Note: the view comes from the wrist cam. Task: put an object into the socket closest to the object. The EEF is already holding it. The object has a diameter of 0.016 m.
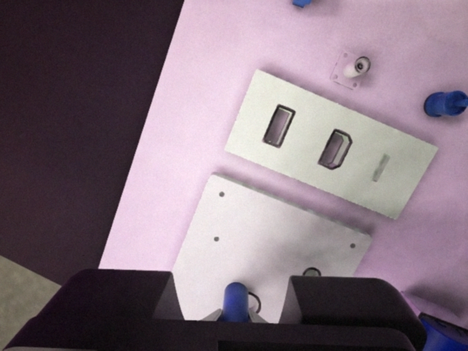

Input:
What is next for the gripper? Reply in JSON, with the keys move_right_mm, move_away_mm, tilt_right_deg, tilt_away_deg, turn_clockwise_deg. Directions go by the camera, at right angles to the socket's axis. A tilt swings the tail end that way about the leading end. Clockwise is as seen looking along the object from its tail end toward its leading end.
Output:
{"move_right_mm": 5.9, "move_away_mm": 11.5, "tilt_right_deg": 1, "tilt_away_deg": 4, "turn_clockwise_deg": 0}
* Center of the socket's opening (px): (245, 305)
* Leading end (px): (236, 292)
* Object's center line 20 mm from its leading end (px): (235, 313)
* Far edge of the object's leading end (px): (236, 303)
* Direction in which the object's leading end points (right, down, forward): [0.03, -0.16, 0.99]
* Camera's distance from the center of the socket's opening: 19.5 cm
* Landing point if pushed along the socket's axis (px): (236, 291)
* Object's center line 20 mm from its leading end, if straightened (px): (236, 315)
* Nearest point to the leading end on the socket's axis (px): (245, 307)
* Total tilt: 3.7°
